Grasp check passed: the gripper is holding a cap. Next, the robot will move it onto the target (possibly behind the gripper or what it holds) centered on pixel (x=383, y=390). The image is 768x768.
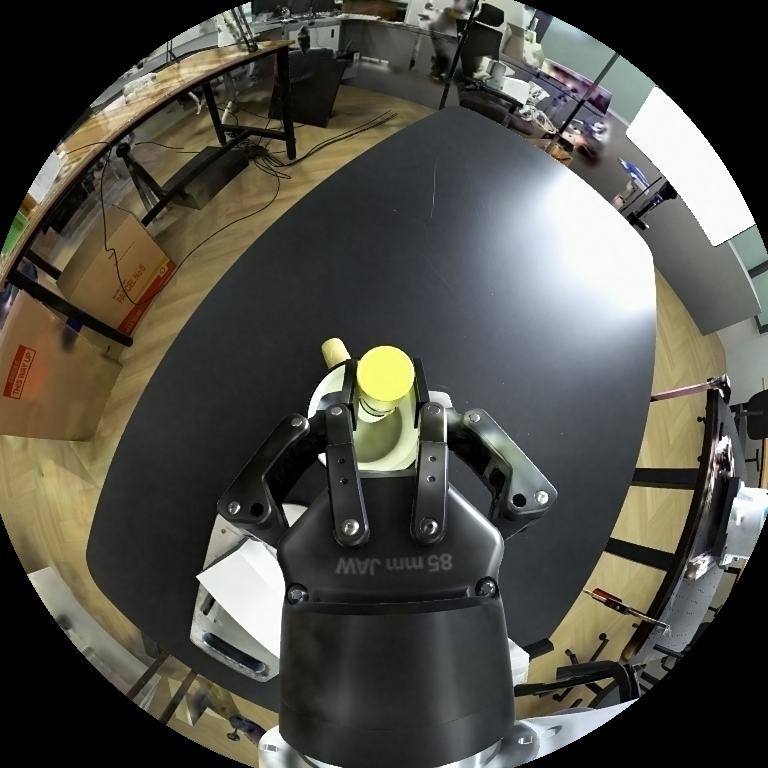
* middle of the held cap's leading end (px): [383, 385]
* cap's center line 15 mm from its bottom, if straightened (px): [387, 381]
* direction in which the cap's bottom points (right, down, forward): [-0.04, 0.23, 0.97]
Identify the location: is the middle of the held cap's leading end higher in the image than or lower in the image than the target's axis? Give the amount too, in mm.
3 mm higher
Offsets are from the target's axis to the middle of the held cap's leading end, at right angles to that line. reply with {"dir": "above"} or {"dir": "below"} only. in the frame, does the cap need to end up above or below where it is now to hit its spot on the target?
{"dir": "below"}
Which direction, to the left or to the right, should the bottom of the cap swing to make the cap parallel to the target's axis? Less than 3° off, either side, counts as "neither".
left
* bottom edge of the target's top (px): [383, 410]
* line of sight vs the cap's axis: 13°
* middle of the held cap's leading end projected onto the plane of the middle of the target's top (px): [383, 386]
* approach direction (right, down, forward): [-0.13, 0.18, 0.97]
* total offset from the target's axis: 3 mm
